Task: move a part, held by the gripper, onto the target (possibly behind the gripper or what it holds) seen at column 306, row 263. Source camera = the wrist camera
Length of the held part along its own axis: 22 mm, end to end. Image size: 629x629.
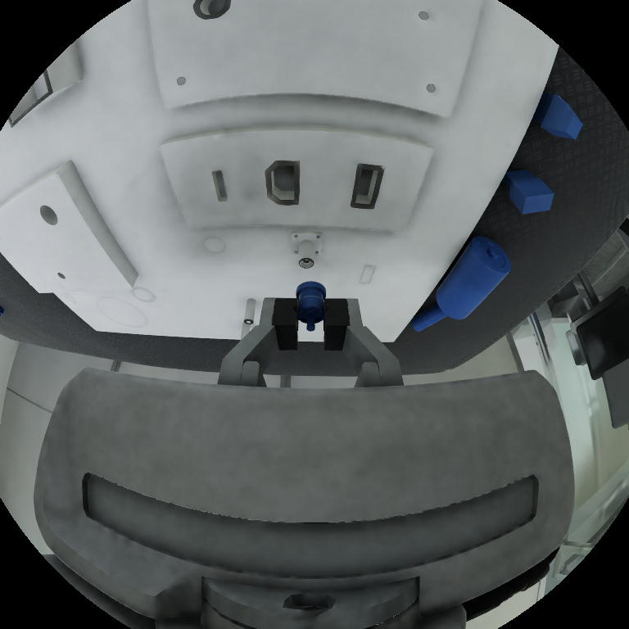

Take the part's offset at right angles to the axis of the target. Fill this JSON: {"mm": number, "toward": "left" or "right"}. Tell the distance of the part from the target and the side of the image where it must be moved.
{"mm": 3, "toward": "left"}
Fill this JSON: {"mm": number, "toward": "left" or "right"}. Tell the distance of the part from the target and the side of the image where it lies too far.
{"mm": 3, "toward": "right"}
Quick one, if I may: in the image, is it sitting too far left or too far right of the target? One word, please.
right
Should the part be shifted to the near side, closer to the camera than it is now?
No
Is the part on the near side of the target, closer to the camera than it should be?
Yes
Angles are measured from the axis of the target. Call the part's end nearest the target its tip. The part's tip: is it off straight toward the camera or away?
Away, by 6°.
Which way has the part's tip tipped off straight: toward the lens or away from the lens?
Away from the lens, by 6°.
